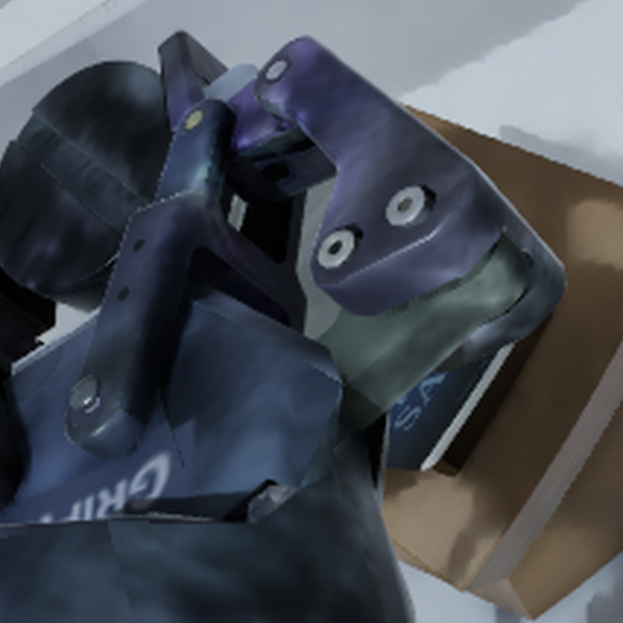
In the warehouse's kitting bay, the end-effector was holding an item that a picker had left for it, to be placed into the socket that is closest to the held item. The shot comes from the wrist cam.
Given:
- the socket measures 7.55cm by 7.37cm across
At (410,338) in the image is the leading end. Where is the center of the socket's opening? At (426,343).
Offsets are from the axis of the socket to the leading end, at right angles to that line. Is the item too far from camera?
Yes

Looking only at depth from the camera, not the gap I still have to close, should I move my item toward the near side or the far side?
Toward the near side.

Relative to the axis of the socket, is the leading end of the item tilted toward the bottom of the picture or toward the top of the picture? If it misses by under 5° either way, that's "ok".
ok

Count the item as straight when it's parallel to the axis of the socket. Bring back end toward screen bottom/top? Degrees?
Toward screen bottom, 3°

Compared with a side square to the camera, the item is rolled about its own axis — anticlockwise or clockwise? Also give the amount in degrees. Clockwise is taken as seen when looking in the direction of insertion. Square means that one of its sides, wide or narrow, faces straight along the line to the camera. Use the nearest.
5° clockwise

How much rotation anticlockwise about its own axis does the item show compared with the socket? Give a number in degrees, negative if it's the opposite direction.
-1

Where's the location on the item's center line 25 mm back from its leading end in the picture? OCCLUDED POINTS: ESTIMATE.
(380,323)

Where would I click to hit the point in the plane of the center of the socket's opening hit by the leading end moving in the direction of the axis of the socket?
(416,340)

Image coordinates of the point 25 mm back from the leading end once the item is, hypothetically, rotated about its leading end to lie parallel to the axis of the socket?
(378,327)
